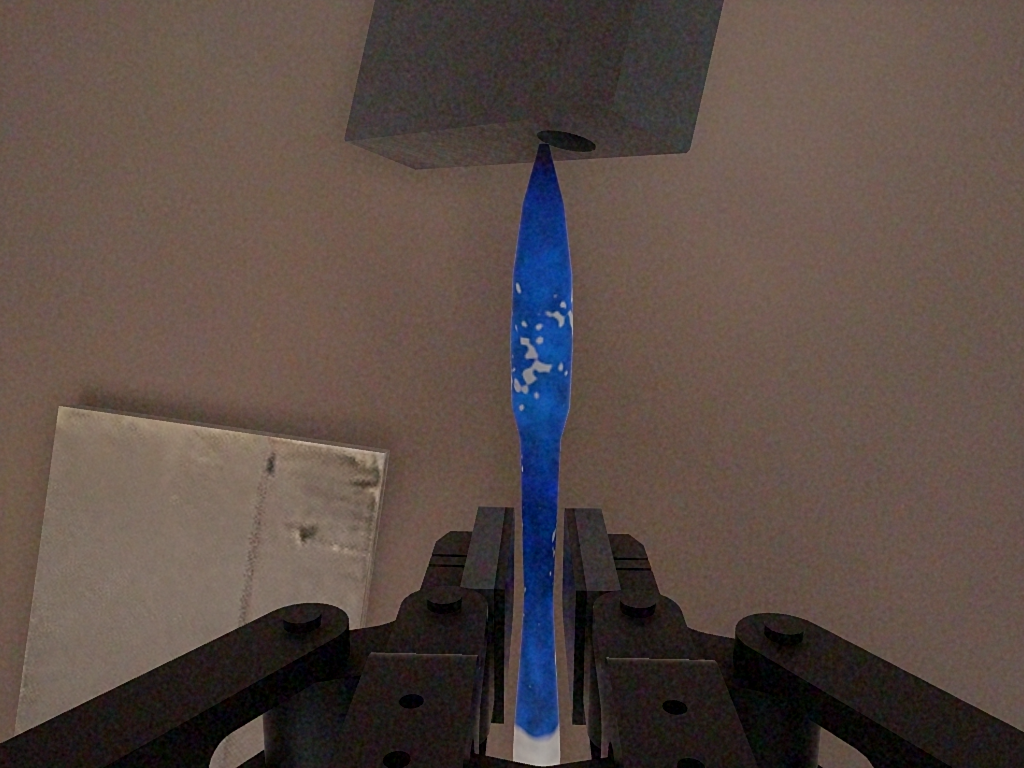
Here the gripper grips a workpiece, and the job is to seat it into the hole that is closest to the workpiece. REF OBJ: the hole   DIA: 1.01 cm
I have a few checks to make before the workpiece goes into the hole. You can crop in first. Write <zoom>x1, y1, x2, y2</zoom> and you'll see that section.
<zoom>380, 50, 650, 320</zoom>
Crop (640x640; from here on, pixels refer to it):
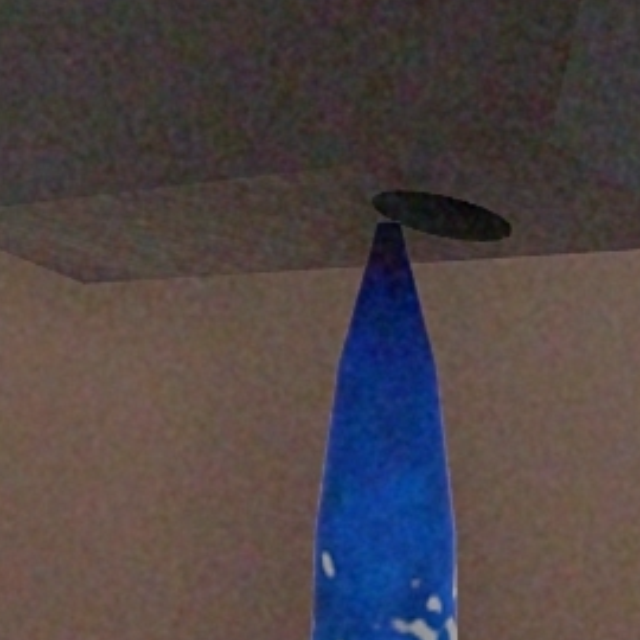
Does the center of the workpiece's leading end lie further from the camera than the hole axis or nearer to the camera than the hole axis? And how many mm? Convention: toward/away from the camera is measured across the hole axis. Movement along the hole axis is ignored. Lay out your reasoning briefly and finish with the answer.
Leading end at (388, 220), hole at (441, 216)
Gap along the axis ≈ 0.5 mm
Pushed straight in, it lands at (390, 213)
Its miss has a component of 8.4 px further from the camera
Scale that way ≈ 3.98 px/mm
Offset = 8.4 / 3.98 = 2.1 mm
Answer: 2.1 mm further
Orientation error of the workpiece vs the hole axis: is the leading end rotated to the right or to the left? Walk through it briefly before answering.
Leading end at (388, 220)
20 mm back along its center line: (384, 503)
If it were straight, that would be at (326, 495)
The difference has a component of 58.3 px to the right
At about 13.82 px/mm, that's 58.3 / 13.82 = 4.2 mm
Its tail end leans asin(4.2 / 20) = 12° that way, so its leading end points to the left
Answer: left
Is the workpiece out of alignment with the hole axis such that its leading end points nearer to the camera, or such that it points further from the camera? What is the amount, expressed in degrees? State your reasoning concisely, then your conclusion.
If it were straight, the workpiece would be seen about 75° from end-on
It's seen about 88° from end-on
Its tail end leans 88 - 75 = 13° further from the camera, so its leading end points nearer to the camera
Answer: 13° nearer
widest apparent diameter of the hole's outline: 143 px
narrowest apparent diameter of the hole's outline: 41 px
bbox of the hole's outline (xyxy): [372, 190, 511, 241]
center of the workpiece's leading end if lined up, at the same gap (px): (440, 224)
